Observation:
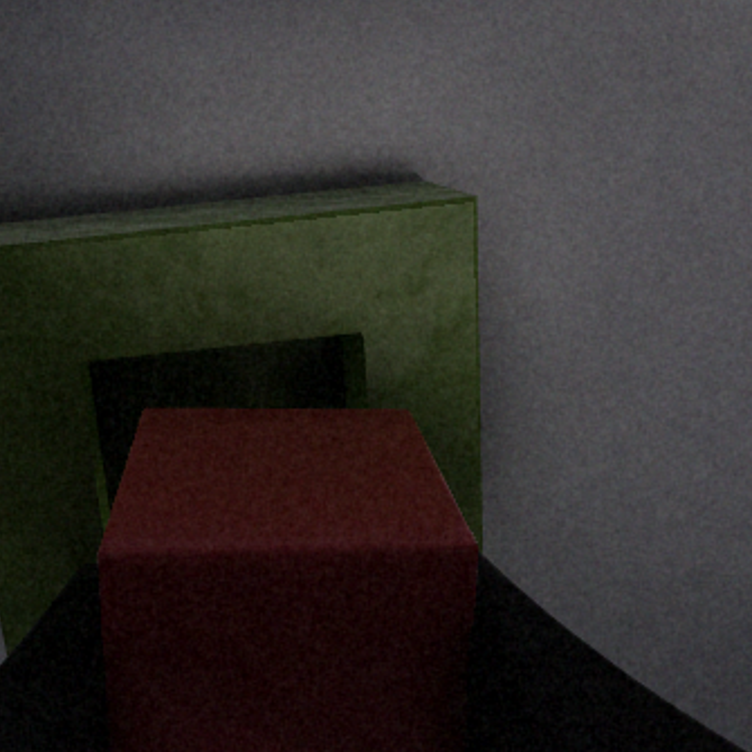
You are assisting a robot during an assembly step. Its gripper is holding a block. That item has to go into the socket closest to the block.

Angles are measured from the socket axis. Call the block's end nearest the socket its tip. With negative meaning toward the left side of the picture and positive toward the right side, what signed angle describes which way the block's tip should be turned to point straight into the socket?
-7°

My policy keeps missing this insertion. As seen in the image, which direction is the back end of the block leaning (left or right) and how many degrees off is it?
Left, 7 degrees

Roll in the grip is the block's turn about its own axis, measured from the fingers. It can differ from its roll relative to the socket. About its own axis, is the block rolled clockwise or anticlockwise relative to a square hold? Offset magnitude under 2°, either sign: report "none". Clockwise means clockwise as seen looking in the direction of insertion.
Clockwise

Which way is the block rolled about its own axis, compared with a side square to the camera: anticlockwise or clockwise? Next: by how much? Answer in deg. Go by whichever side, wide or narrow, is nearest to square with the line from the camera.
4° clockwise

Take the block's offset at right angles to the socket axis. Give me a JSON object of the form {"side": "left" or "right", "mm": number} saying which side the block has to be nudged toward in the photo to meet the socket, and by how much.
{"side": "left", "mm": 3.8}

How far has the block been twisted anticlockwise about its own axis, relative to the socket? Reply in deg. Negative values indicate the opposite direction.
-5

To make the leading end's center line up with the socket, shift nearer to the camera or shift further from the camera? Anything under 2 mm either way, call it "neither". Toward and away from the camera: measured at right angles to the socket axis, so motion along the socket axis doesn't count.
Nearer

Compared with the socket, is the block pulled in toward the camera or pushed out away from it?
Pushed out
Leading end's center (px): (277, 527)
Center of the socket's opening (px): (236, 476)
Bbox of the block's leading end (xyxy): [141, 403, 410, 641]
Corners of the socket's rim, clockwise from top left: (77, 363), (363, 327), (377, 576), (116, 619)
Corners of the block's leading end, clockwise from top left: (141, 406), (410, 403), (399, 636), (151, 641)
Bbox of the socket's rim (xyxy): [77, 327, 377, 619]
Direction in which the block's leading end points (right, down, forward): [-0.04, -0.27, 0.96]
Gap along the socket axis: 9.6 mm
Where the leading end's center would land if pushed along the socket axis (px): (267, 499)
